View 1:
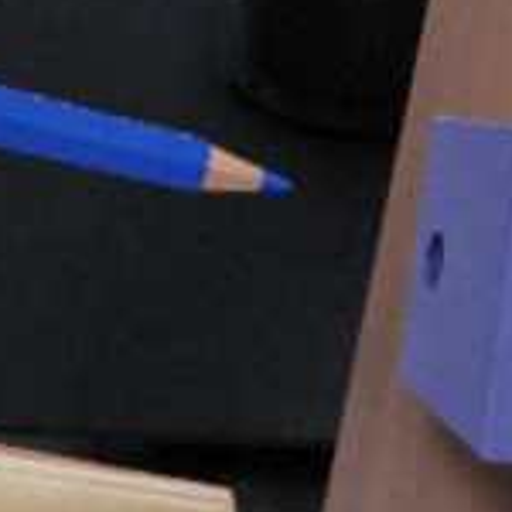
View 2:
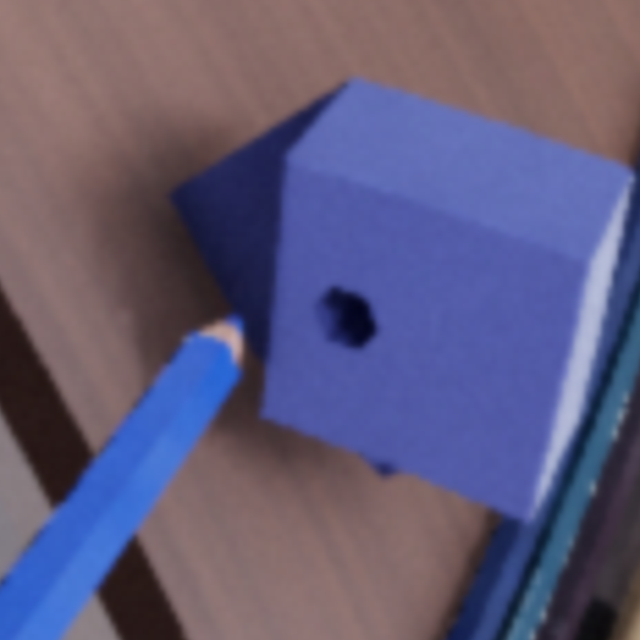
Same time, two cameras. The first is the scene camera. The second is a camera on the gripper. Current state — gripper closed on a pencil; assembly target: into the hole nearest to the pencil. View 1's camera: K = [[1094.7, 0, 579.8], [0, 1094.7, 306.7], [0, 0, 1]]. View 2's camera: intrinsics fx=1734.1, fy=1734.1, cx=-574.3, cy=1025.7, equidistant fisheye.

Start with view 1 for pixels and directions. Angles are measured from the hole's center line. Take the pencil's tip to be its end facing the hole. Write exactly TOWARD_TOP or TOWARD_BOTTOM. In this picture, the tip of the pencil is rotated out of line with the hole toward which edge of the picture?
TOWARD_BOTTOM

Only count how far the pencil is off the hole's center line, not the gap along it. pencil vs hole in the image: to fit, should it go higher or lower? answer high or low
low

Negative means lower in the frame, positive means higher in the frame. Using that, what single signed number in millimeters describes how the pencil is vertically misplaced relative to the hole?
+7 mm

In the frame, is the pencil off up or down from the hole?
up

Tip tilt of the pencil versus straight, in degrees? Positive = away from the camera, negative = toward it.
+6°

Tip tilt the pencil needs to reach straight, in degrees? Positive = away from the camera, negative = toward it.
-6°

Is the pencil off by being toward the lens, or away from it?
Away from the lens, 7 mm.
